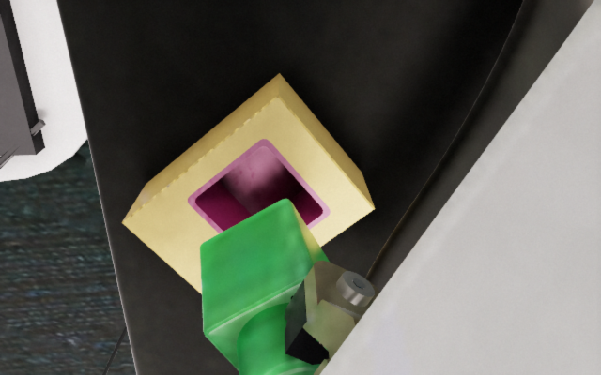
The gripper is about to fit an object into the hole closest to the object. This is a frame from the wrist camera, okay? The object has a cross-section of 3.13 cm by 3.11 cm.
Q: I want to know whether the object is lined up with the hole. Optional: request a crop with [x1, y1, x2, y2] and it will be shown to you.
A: [60, 15, 420, 375]
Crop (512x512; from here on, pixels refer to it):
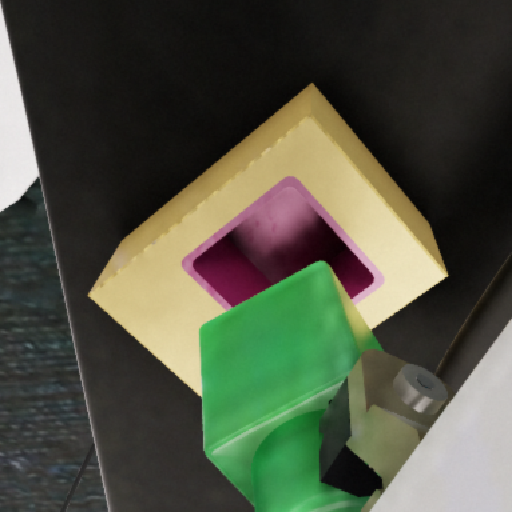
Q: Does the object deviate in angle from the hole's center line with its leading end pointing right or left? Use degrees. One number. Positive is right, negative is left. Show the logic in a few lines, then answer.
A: Leading end at (294, 339)
30 mm back along its center line: (317, 437)
If it were straight, that would be at (289, 428)
The difference has a component of 28.9 px right
At about 5.48 px/mm, that's 28.9 / 5.48 = 5.3 mm
Its tail end leans asin(5.3 / 30) = 10° that way, so its leading end points left
Answer: -10
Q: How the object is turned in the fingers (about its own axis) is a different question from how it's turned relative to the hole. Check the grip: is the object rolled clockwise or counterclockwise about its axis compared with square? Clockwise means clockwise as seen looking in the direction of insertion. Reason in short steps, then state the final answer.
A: Across its leading end, its midline runs from (233, 372) to (356, 306)
Square in the fingers, that would run from (263, 391) to (328, 284)
So it's rolled about 33° clockwise
Answer: clockwise
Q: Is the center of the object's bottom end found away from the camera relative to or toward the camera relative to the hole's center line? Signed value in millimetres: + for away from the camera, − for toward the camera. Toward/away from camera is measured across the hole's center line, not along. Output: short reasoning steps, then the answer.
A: Leading end at (294, 339), hole at (284, 272)
Gap along the axis ≈ 30.4 mm
Pushed straight in, it lands at (298, 277)
Its miss has a component of 3.8 px away from the camera
Scale that way ≈ 3.44 px/mm
Offset = 3.8 / 3.44 = 1.1 mm
Answer: 1.1
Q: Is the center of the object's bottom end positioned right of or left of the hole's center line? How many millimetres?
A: right, 3.8 mm
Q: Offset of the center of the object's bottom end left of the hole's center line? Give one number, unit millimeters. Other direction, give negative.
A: -3.8
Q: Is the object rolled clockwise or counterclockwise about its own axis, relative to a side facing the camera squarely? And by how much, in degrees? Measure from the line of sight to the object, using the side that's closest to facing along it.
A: counterclockwise, 19°
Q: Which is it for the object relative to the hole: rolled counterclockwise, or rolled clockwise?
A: clockwise
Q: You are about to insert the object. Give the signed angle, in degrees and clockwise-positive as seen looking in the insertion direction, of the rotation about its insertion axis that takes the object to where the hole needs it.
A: -11°
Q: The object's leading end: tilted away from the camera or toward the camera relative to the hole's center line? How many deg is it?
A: toward, 4°
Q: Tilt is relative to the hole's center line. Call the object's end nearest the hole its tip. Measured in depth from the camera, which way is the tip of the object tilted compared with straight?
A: Toward the camera
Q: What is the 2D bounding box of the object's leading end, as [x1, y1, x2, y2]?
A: [194, 254, 386, 415]
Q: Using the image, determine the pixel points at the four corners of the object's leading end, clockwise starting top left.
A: (194, 325), (323, 254), (386, 352), (269, 415)
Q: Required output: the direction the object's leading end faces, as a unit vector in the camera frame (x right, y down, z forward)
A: [-0.20, -0.48, 0.85]
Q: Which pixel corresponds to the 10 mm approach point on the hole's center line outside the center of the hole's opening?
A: (282, 290)
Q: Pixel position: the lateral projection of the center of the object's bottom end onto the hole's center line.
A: (277, 334)
